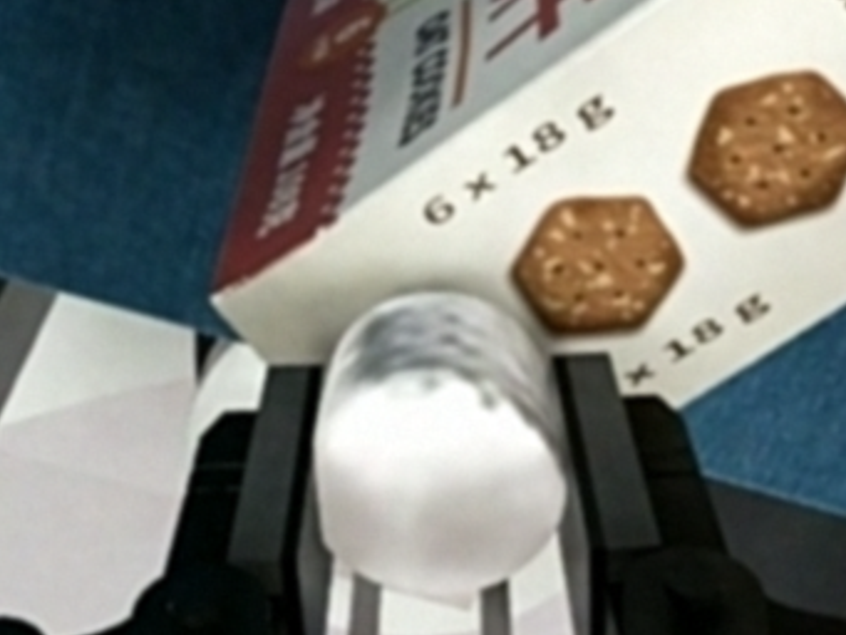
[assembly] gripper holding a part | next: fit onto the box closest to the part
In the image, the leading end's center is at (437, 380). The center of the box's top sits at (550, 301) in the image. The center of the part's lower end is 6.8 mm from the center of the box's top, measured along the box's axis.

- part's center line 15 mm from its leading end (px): (434, 461)
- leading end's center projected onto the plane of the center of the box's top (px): (438, 348)
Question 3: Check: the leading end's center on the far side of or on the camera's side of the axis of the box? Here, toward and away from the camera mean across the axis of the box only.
far side
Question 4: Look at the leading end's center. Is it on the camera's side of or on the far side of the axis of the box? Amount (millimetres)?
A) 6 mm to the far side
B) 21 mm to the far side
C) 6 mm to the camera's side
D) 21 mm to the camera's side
A
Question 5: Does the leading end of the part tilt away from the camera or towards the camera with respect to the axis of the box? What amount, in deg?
0 deg
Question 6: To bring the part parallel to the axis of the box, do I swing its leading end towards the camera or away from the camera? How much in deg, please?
0 deg
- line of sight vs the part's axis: 35 deg
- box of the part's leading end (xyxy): [331, 289, 545, 466]
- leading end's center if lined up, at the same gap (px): (554, 332)
